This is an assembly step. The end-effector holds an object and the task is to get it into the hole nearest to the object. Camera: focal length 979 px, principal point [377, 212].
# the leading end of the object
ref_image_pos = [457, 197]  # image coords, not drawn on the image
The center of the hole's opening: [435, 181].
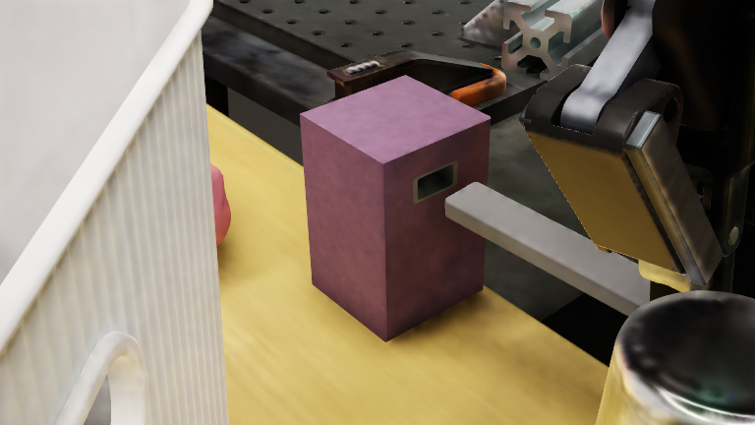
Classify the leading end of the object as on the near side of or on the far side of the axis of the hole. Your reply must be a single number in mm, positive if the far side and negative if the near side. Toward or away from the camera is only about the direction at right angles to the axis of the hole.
+2.4
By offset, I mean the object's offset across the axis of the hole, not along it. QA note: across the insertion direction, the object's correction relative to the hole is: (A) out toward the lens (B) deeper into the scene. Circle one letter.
A
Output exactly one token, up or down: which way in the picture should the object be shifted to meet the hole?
up
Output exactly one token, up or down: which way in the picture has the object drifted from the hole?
down
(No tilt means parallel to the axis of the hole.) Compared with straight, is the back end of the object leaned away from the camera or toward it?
Away from the camera
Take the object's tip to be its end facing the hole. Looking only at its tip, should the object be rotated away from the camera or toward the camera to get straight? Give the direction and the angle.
Away from the camera, 5.5°
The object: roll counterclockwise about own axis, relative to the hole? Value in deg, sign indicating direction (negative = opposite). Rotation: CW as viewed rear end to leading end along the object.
+4.9
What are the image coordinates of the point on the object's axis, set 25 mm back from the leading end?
[512, 226]
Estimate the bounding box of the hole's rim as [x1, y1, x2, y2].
[417, 163, 453, 200]
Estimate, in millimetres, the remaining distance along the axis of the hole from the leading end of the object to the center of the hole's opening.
10.4 mm
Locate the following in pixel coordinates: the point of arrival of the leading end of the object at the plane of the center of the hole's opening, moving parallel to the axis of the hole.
[438, 186]
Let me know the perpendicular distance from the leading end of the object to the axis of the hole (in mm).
2.6
